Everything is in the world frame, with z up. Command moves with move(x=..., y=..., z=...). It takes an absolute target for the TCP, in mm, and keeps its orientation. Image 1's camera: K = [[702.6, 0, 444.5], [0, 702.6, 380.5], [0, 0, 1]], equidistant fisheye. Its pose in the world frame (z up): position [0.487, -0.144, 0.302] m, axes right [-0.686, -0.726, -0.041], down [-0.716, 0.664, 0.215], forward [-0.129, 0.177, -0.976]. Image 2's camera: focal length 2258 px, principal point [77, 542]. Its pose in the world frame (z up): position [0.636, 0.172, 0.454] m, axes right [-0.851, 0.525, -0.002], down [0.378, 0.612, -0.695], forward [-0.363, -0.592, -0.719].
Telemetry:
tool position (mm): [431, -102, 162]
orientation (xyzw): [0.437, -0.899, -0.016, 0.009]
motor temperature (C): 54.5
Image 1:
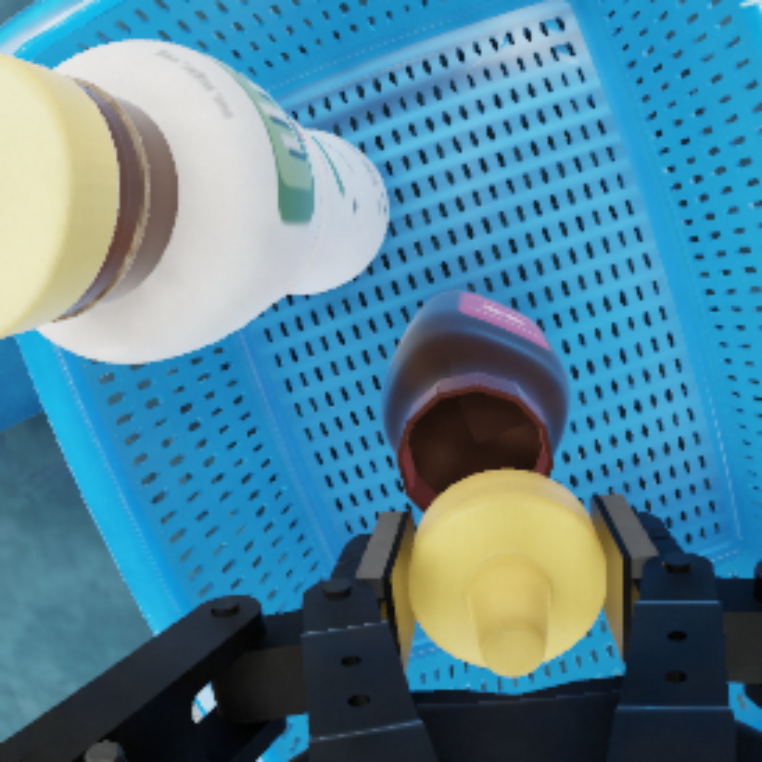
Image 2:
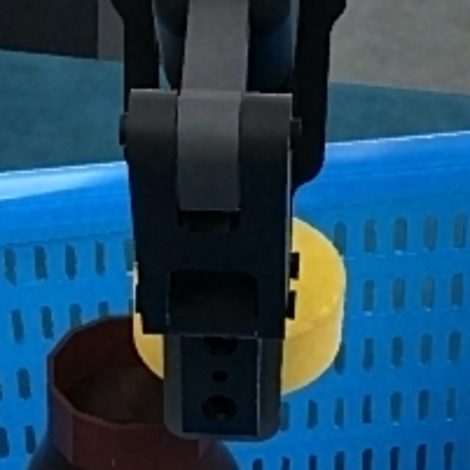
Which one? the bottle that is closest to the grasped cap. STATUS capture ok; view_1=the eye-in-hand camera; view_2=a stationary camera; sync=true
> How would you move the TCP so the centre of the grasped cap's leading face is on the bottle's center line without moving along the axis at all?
move(x=450, y=-110, z=162)

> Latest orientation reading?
[0.437, -0.899, -0.016, 0.009]

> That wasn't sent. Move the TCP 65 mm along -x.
move(x=366, y=-102, z=162)
